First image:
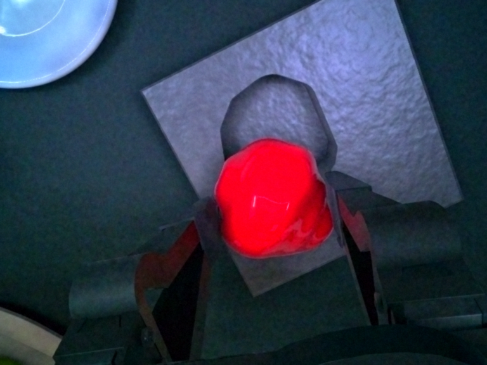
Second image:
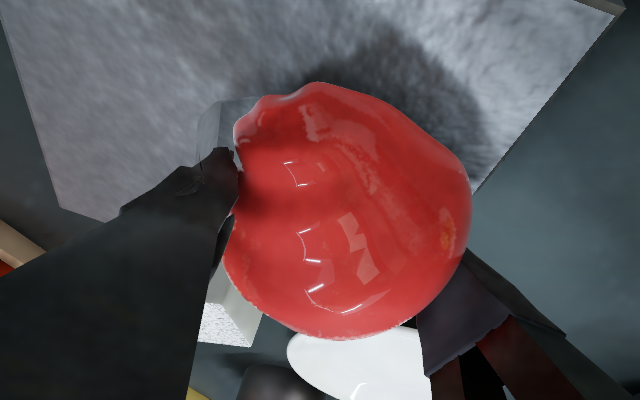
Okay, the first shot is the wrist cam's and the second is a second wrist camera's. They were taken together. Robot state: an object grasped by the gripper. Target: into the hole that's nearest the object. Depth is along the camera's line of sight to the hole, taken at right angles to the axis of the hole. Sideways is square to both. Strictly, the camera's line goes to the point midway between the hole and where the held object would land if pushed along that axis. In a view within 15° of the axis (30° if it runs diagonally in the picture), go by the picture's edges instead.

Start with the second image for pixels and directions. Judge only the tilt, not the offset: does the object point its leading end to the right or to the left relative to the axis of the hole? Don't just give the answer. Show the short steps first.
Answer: Leading end at [332, 198]
20 mm back along its center line: [335, 276]
If it were straight, that would be at [309, 277]
The difference has a component of 22.9 px to the right
At about 5.49 px/mm, that's 22.9 / 5.49 = 4.2 mm
Its back end leans asin(4.2 / 20) = 12° that way, so its leading end points to the left
Answer: Left
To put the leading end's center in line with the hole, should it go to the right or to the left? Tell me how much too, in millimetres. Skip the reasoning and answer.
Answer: Left, 12.7 mm
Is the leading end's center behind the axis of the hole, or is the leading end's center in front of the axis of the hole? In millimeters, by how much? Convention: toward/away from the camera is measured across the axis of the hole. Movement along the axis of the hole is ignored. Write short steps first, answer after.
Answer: The second image: leading end at [332, 198], hole at [277, 189]
The first image: leading end at [275, 198], hole at [279, 139]
Let g be the gap along the axis, d the offset away from the second image's camera, and s the offset to the right in the second image
s ≈ 12.7 mm
In the second image it looks -2.5 mm out along the axis: 0.76 g + 0.65 d - 0.05 s = -2.5
In the first image it looks 18.2 mm out along the axis: 0.24 g - 0.94 d - 0.25 s = 18.2
Solving: g = 13.9 mm, d = -19.2 mm
Answer: In front, 19.2 mm
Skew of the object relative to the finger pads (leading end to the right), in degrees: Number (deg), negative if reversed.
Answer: 0
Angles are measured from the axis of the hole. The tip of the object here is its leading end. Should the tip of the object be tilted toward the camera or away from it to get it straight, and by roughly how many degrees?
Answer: Toward the camera, 6°
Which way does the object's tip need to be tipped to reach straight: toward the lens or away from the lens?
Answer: Toward the lens, by 6°.
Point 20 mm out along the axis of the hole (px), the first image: [286, 148]
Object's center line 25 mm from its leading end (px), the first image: [275, 230]
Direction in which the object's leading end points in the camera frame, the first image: [0.07, -0.46, 0.89]
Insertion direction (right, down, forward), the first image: [-0.07, -0.28, 0.96]
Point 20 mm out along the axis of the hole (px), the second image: [253, 249]
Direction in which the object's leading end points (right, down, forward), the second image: [-0.01, -0.70, 0.71]
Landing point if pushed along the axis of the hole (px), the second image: [344, 155]
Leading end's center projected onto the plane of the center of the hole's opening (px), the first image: [271, 188]
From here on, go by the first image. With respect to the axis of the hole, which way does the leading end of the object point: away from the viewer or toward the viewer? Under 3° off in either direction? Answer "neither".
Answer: Toward
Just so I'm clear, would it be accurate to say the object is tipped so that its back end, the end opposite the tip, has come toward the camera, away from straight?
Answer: No
